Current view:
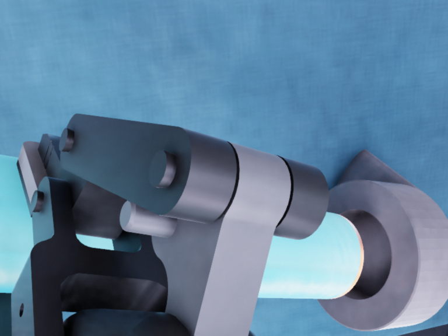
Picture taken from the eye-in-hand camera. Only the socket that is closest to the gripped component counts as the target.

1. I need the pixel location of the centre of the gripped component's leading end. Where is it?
[329, 255]

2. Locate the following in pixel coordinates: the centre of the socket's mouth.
[354, 253]

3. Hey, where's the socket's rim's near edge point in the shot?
[391, 253]

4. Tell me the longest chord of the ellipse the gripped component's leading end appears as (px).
85 px

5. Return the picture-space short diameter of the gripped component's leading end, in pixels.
67 px

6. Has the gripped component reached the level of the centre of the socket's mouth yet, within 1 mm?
No

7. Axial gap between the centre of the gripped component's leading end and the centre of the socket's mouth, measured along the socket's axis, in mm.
18.3 mm

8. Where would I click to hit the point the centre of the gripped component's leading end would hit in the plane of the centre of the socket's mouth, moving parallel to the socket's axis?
[354, 255]

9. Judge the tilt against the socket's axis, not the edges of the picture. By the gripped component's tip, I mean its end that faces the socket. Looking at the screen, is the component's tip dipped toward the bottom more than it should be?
Yes

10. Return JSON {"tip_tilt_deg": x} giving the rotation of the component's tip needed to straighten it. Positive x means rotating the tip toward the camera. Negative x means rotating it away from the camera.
{"tip_tilt_deg": 5}
